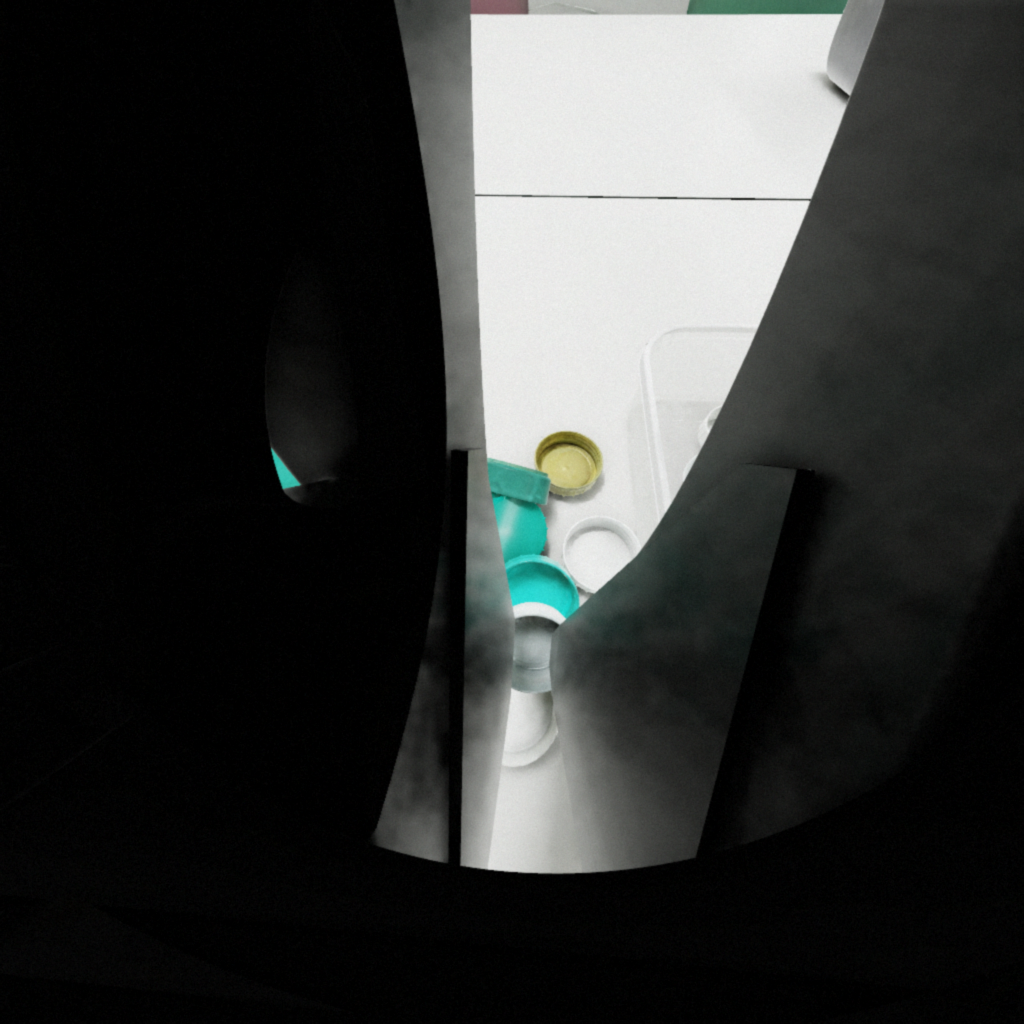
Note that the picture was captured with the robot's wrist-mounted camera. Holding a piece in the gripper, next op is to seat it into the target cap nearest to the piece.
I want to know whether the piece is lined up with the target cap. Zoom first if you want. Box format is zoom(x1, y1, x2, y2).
zoom(400, 470, 620, 690)
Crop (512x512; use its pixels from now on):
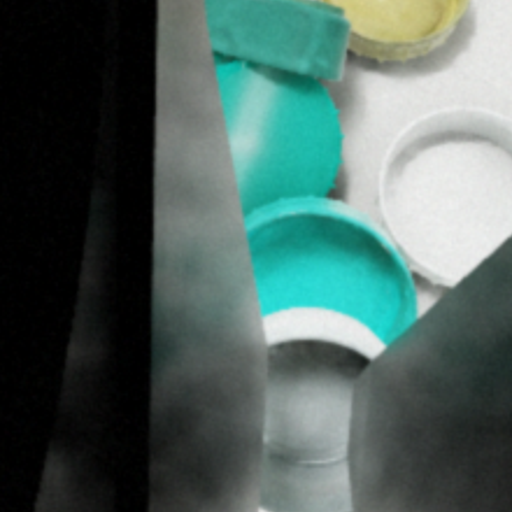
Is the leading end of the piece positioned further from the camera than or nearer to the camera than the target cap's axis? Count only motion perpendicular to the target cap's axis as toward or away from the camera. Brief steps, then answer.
Leading end at (308, 385), target cap at (307, 315)
Gap along the axis ≈ 29.5 mm
Pushed straight in, it lands at (308, 290)
Its miss has a component of 24.8 px nearer to the camera
Scale that way ≈ 4.95 px/mm
Offset = 24.8 / 4.95 = 5.0 mm
Final answer: nearer
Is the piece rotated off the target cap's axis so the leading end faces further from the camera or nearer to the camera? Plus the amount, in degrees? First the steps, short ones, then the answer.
If it were straight, the piece would be seen about 34° from end-on
It's seen about 33° from end-on
Its rear end leans 34 - 33 = 1° nearer to the camera, so its leading end points further from the camera
Final answer: 1° further
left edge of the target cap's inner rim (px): (202, 313)
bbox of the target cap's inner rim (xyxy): [204, 215, 412, 409]
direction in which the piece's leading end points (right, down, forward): [0.07, -0.21, 0.98]
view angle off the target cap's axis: 29°
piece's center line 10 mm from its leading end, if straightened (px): (308, 430)
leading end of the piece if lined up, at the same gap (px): (307, 415)
